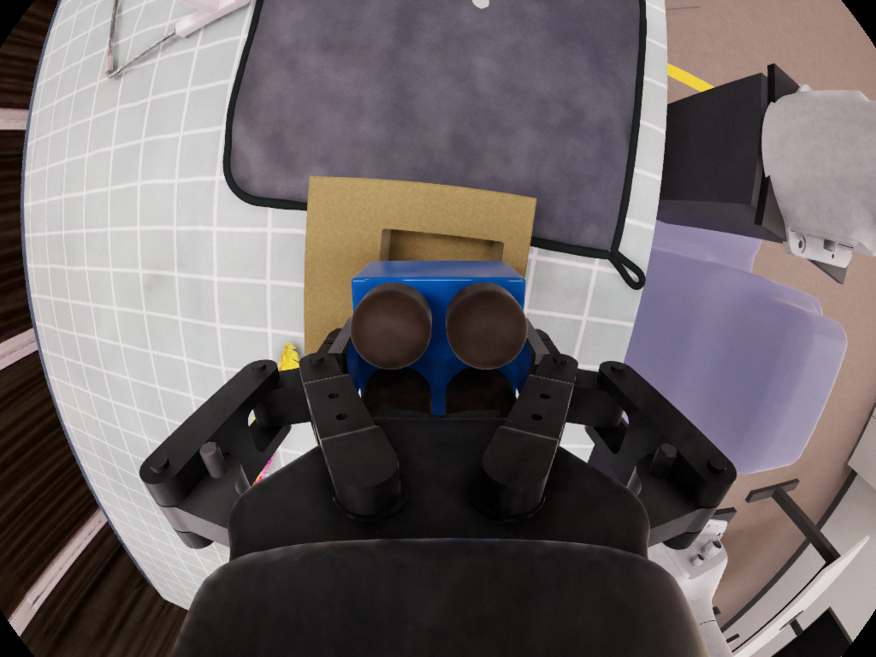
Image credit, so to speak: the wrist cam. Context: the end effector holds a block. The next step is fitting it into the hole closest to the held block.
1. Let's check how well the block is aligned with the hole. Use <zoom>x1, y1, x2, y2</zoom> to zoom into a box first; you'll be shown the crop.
<zoom>300, 160, 570, 430</zoom>
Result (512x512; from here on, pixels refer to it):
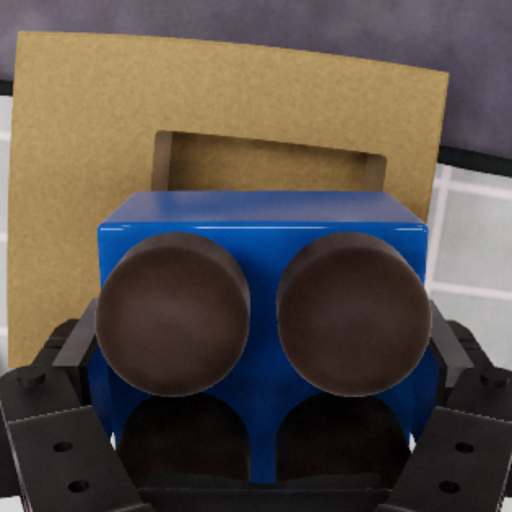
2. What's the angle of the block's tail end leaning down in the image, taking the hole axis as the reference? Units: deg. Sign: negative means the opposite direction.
1
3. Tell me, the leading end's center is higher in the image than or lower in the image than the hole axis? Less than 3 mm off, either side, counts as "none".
lower
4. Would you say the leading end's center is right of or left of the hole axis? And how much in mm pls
right, 0.8 mm
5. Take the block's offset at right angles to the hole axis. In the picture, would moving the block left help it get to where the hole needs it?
Yes
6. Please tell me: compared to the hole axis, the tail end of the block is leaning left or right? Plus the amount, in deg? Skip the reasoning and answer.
right, 1 degree
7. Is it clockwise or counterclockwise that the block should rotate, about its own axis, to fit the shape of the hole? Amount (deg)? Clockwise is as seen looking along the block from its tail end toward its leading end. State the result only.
clockwise, 6 degrees
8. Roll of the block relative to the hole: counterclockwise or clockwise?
counterclockwise
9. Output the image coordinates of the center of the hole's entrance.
(259, 253)
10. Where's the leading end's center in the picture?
(261, 313)
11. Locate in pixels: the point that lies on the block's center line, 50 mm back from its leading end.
(263, 405)
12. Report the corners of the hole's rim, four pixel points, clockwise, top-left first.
(155, 129), (387, 155), (354, 369), (140, 347)
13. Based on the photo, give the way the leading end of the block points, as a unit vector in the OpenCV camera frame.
[-0.01, -0.34, 0.94]
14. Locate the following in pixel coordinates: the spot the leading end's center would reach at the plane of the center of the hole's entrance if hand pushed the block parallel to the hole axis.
(262, 284)
